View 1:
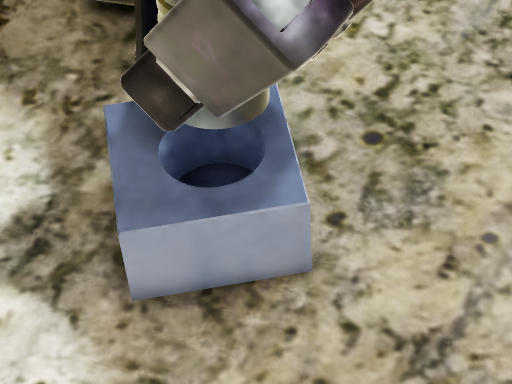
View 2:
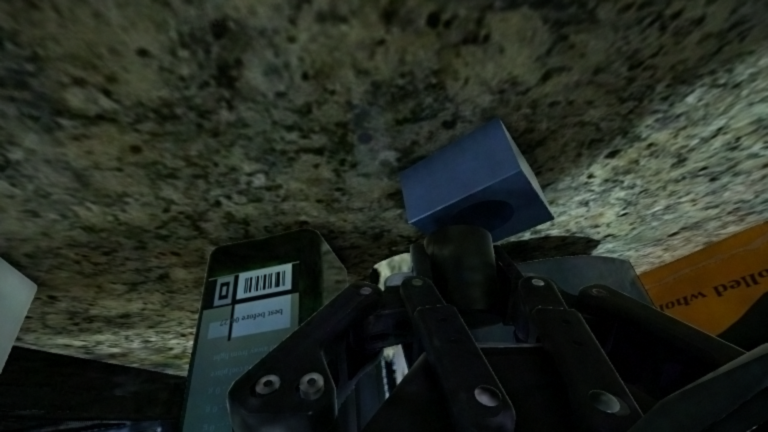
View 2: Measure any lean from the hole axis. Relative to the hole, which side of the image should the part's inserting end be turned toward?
Left
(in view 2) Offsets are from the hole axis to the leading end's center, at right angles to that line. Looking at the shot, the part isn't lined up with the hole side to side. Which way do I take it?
Right
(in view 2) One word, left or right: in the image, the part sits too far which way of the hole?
left
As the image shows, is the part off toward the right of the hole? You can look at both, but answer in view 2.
No
